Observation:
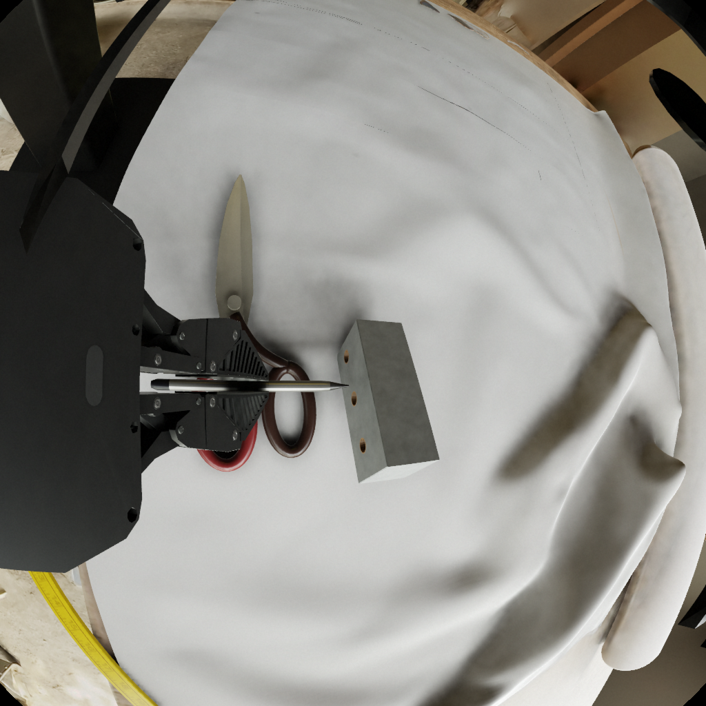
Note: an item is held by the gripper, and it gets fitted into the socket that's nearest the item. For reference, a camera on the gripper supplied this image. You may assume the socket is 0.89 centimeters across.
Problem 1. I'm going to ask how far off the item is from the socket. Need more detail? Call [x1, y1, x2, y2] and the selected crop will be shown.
[300, 340, 400, 440]
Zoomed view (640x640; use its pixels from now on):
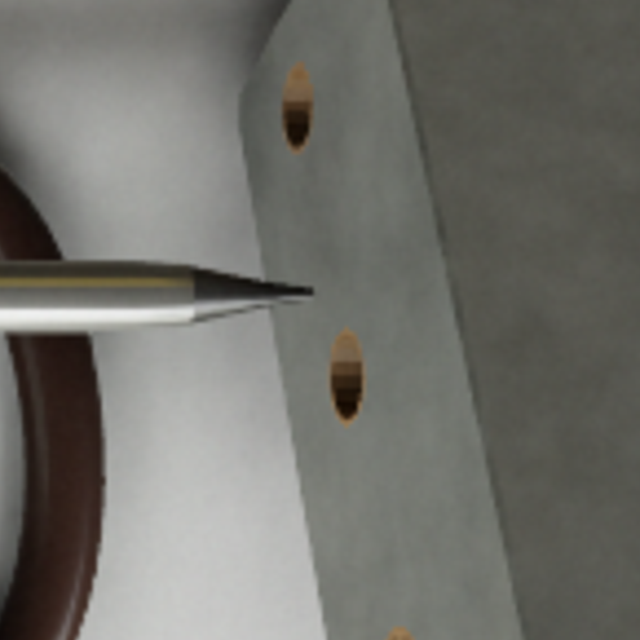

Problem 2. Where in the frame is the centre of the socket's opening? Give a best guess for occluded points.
[346, 377]

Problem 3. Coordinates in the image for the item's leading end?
[314, 293]

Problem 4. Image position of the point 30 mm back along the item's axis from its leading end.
[35, 296]

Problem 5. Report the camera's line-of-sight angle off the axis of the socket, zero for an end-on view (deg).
69°

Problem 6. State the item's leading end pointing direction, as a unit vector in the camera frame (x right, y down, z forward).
[0.95, 0.02, 0.31]

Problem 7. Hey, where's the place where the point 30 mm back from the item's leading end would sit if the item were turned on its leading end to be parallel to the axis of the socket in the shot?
[38, 292]

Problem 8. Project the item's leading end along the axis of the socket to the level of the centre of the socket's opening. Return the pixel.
[330, 293]

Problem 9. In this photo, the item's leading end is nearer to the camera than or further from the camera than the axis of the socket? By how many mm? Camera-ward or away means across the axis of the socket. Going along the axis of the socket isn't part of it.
further, 4.3 mm

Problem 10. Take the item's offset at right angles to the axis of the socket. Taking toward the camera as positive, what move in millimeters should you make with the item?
4.3 mm
